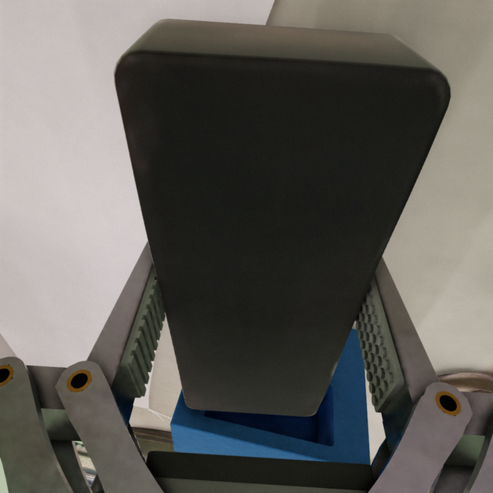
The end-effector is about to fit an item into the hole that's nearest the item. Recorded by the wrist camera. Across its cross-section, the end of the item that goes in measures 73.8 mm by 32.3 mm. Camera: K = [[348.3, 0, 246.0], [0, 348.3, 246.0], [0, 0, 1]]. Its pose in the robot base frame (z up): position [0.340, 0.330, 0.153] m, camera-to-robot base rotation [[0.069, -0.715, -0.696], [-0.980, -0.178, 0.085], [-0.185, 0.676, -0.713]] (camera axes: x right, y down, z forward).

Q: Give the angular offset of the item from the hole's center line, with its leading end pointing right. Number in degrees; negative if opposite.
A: 4
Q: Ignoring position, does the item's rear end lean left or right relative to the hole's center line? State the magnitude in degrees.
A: Left, 4°
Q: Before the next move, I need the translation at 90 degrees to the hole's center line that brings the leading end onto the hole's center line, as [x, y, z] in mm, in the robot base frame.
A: [-0.4, -12.2, 2.9]
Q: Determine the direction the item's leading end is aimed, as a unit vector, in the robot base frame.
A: [-1.00, -0.04, 0.01]
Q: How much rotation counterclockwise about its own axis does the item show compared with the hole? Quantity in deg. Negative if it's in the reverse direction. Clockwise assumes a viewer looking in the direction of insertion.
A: 8
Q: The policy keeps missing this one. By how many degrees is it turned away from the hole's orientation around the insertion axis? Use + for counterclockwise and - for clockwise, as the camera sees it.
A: 8°
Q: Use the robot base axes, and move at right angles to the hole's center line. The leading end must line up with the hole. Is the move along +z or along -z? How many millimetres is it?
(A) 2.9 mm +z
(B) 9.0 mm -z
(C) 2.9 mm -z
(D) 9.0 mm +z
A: A
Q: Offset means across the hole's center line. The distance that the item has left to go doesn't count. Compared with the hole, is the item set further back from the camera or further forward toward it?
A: Further back
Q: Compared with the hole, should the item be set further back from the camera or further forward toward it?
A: Further forward
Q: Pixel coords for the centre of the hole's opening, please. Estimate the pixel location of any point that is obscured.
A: (269, 399)
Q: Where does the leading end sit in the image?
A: (251, 386)
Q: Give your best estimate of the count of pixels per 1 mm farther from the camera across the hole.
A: 1.6
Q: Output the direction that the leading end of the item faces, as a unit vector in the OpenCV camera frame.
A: [-0.03, 0.73, 0.69]
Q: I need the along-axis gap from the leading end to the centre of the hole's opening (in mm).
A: 4.3 mm
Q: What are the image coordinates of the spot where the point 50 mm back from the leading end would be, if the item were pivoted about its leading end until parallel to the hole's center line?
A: (262, 343)
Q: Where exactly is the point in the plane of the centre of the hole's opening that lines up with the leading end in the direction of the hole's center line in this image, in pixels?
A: (250, 389)
